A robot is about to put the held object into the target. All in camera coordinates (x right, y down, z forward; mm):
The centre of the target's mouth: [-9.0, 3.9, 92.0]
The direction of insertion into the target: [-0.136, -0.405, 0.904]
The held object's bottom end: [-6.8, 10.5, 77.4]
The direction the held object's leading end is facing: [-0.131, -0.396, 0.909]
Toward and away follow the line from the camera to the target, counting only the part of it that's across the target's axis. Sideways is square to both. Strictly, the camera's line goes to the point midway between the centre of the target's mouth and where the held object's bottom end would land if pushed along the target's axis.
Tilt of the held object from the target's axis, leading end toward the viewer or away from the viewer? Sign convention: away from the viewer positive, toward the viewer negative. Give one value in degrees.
0.6
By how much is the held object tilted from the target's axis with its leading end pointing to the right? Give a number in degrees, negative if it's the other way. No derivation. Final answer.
0.3
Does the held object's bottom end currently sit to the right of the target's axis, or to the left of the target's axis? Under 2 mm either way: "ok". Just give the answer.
ok
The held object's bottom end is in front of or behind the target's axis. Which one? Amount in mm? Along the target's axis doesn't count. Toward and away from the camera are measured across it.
0 mm
